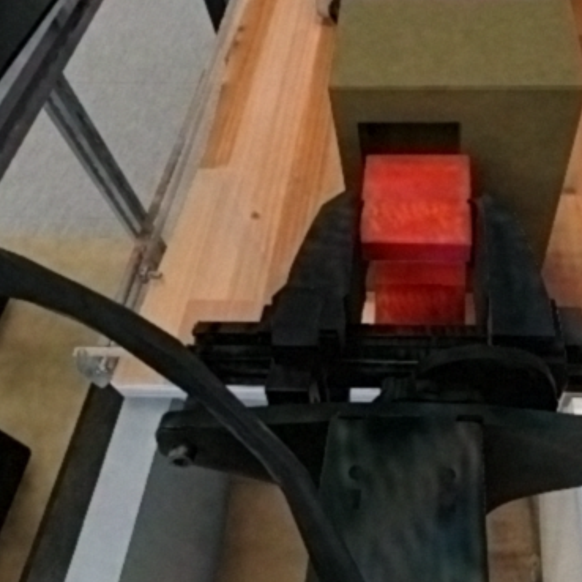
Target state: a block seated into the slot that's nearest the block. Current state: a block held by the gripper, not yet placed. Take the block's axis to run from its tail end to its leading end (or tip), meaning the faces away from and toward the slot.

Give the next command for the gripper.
Shift the block 2.8 mm left and 2.8 mm closer to the camera. Then guide it straight in.

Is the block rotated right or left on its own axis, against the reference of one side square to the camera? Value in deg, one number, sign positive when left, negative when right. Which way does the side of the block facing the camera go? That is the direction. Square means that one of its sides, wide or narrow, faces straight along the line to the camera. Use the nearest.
2

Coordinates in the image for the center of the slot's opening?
(412, 190)

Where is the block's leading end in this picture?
(420, 216)

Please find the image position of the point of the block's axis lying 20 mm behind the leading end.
(418, 272)

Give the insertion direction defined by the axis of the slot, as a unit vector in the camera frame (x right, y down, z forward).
[0.03, -0.78, 0.62]

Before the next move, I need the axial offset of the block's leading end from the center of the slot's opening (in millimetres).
8.2

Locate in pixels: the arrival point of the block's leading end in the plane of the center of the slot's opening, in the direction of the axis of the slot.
(420, 196)

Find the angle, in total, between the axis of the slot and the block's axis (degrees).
1
